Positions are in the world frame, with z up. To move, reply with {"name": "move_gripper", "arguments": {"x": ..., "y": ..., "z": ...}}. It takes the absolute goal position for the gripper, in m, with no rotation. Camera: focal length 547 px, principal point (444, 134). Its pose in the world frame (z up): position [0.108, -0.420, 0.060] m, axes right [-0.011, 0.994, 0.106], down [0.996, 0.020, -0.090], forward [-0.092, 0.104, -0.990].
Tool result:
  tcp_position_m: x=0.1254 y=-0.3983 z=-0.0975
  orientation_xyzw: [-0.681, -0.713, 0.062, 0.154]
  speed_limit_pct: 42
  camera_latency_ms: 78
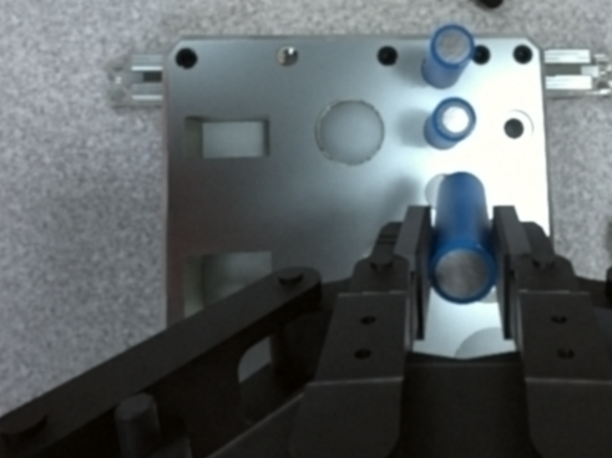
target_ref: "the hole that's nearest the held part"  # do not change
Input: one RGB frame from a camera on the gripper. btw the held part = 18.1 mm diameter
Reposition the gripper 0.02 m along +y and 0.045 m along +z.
{"name": "move_gripper", "arguments": {"x": 0.1254, "y": -0.3783, "z": -0.0525}}

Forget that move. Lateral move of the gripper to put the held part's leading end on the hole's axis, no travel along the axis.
{"name": "move_gripper", "arguments": {"x": 0.1263, "y": -0.3981, "z": -0.0975}}

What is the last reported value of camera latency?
78 ms
